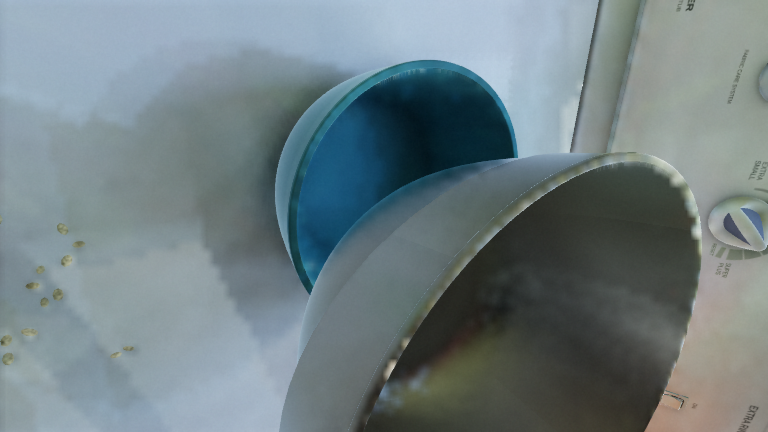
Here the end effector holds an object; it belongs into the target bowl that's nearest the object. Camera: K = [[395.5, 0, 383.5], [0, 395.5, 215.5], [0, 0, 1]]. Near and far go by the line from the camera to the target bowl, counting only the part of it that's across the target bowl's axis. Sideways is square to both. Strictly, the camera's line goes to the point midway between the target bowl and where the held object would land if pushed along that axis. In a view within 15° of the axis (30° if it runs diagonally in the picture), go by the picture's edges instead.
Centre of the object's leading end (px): (410, 292)
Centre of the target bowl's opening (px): (422, 207)
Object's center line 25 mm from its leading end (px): (458, 329)
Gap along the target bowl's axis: 31.0 mm
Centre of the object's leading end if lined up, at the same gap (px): (473, 234)
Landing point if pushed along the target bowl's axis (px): (366, 255)
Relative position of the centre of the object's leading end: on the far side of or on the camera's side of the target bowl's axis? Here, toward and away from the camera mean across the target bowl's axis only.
Camera's side
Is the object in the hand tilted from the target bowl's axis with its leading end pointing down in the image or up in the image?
Down
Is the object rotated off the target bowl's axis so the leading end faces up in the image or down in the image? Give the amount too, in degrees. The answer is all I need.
2 degrees down
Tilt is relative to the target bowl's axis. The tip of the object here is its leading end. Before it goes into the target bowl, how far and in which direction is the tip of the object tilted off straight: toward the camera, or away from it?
2° away from the camera
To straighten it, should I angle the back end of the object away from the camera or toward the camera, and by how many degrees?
Away from the camera, 2 degrees
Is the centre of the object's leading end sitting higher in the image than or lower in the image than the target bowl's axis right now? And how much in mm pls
29.6 mm lower
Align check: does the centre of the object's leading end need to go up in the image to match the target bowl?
Yes
